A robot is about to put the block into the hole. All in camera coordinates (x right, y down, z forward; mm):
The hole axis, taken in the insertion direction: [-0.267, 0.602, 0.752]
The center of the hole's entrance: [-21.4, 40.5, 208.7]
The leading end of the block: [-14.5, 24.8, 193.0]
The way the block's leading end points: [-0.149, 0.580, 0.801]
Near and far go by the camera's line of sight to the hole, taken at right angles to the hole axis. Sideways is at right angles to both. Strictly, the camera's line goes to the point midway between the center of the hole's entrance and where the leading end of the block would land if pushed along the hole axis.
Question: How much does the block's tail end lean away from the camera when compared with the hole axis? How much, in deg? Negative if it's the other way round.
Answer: -5

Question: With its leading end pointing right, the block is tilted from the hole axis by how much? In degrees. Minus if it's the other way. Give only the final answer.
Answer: 6

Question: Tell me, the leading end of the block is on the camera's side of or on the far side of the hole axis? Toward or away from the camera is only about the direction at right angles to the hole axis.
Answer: Far side
